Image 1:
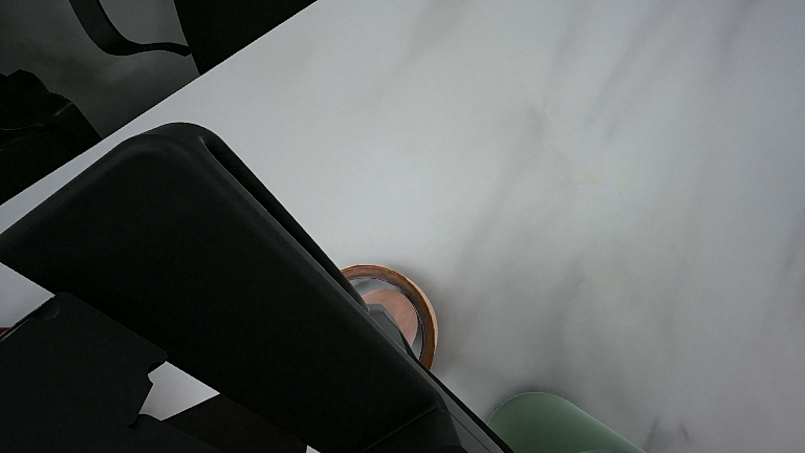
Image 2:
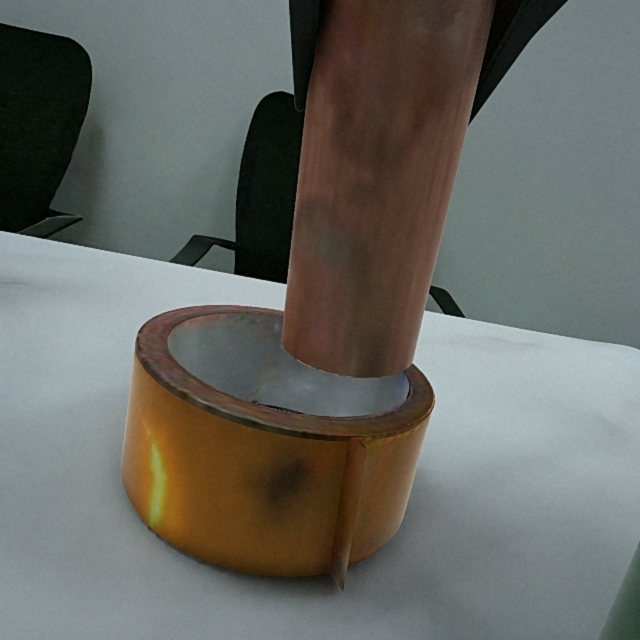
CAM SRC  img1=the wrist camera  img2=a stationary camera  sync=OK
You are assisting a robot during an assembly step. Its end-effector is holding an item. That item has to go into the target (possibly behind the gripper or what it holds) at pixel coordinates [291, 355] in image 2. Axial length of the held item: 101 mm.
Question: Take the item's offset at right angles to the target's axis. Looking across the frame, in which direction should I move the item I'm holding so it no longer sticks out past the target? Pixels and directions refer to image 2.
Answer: To the left.

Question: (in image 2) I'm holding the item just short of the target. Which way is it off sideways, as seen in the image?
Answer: Right.

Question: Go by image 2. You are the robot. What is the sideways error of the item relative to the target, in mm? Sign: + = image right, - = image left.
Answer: +16.8 mm

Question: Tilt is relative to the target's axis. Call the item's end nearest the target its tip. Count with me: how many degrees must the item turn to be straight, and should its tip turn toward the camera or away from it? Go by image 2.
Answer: 5.7 degrees, toward the camera.

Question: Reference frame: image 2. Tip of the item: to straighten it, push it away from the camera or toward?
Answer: Toward

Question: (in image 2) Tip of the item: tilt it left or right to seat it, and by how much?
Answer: Left by 5.3°

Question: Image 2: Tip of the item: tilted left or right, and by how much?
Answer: Right by 5.3°

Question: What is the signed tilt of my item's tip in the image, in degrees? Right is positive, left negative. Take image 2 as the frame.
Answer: 5.3°

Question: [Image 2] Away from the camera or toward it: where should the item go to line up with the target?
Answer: Toward it

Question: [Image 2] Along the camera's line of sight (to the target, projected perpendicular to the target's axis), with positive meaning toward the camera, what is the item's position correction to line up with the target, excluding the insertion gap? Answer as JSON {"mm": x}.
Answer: {"mm": 4.6}

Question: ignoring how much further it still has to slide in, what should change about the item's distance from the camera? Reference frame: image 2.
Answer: make it closer
